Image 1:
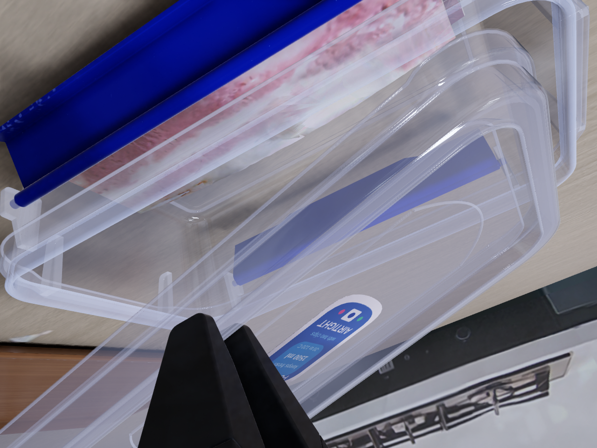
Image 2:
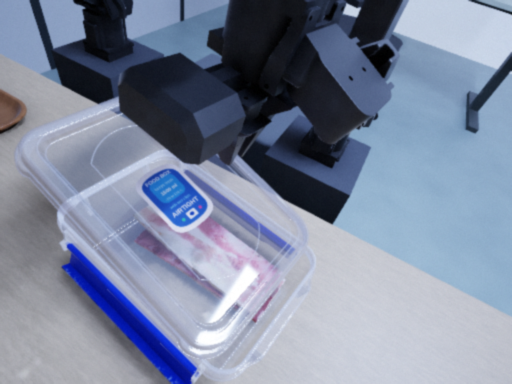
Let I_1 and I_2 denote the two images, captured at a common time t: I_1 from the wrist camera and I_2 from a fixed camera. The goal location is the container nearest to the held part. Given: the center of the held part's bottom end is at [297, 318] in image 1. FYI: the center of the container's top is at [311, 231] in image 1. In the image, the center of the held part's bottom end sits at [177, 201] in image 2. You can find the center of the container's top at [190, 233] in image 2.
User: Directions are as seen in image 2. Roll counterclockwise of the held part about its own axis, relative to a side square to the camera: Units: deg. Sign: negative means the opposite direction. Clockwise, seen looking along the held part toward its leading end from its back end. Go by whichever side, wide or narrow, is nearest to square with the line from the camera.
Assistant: -30
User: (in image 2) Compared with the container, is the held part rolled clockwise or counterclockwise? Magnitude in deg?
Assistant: 0 degrees
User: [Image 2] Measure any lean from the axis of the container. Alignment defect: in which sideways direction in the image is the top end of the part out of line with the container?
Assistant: Right
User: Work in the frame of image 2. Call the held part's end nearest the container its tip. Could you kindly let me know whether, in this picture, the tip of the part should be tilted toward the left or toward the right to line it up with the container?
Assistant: The tip should be tilted toward the right.
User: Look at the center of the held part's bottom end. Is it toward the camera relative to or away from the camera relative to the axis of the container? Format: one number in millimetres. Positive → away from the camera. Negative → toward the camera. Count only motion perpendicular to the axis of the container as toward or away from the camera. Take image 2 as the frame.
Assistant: +11.0
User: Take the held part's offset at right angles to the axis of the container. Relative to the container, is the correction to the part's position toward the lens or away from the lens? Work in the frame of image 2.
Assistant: Toward the lens
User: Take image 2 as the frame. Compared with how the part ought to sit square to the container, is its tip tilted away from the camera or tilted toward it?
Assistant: Away from the camera
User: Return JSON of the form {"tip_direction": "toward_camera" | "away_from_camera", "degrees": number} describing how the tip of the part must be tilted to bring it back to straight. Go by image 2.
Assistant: {"tip_direction": "toward_camera", "degrees": 11}
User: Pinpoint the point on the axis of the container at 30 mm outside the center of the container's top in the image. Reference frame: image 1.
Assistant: [332, 302]
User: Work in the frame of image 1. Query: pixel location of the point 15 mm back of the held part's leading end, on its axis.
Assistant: [316, 352]
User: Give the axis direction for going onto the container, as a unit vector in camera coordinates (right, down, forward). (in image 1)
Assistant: [-0.24, -0.86, 0.44]
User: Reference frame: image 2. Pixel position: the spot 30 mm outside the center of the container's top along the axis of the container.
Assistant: [191, 212]
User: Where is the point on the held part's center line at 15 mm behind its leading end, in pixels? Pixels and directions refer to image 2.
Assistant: [181, 192]
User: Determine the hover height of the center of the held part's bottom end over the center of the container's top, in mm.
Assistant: 30.4 mm
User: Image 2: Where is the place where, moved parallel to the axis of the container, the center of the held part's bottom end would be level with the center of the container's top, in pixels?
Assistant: [177, 223]
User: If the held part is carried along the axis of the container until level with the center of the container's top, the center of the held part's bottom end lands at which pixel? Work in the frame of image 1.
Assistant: [278, 247]
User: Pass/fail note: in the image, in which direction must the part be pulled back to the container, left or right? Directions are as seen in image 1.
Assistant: Right
